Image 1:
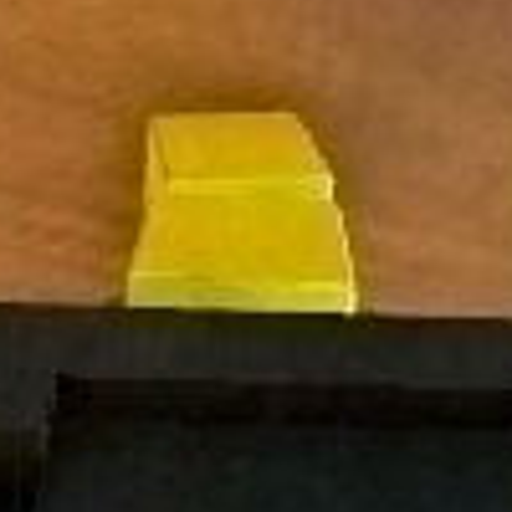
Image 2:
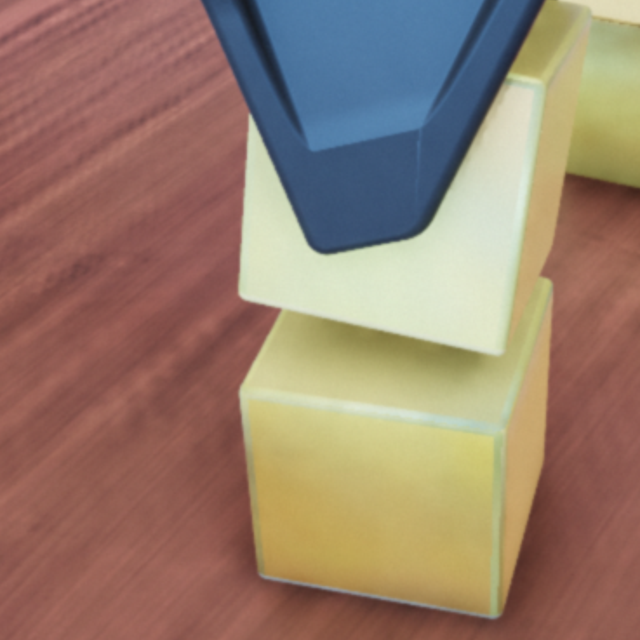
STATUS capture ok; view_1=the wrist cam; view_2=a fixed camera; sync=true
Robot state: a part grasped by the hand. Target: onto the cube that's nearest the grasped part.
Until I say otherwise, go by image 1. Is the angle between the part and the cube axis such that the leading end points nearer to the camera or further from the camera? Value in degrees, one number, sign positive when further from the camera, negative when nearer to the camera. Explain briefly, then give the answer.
Leading end at (238, 287)
10 mm back along its center line: (238, 318)
If it were straight, that would be at (250, 323)
The difference has a component of 9.0 px nearer to the camera
At about 6.28 px/mm, that's 9.0 / 6.28 = 1.4 mm
Its tail end leans asin(1.4 / 10) = 8° that way, so its leading end points further from the camera
Answer: 8

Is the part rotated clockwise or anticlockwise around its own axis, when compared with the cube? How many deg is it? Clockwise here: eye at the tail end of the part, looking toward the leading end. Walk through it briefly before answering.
Across its leading end, its midline runs from (142, 284) to (334, 291)
Matched to the cube, that would run from (142, 285) to (334, 290)
So it's rolled about 1° clockwise
Answer: 1 degree clockwise

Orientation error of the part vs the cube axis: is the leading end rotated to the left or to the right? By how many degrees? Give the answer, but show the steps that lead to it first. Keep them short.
Leading end at (238, 287)
10 mm back along its center line: (238, 318)
If it were straight, that would be at (250, 323)
The difference has a component of 10.2 px to the left
At about 6.84 px/mm, that's 10.2 / 6.84 = 1.5 mm
Its tail end leans asin(1.5 / 10) = 9° that way, so its leading end points to the right
Answer: 9 degrees right

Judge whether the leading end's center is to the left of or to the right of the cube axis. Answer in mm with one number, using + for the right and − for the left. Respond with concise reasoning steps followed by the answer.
Leading end at (238, 287), cube at (247, 264)
Gap along the axis ≈ 6.0 mm
Pushed straight on, it lands at (232, 268)
Its miss has a component of 15.7 px to the left
Scale that way ≈ 6.15 px/mm
Offset = 15.7 / 6.15 = 2.6 mm
Answer: -2.6
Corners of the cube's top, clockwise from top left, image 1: (162, 180), (335, 172), (328, 344), (156, 359)
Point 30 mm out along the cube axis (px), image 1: (289, 378)
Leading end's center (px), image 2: (404, 272)
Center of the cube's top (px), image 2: (403, 329)
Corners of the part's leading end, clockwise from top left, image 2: (320, 197), (553, 247), (504, 360), (233, 301)
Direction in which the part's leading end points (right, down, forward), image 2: [-0.14, 0.86, 0.49]
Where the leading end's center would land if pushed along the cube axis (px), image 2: (405, 315)

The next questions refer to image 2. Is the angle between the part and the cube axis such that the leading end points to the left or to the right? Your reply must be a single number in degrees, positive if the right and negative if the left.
-7
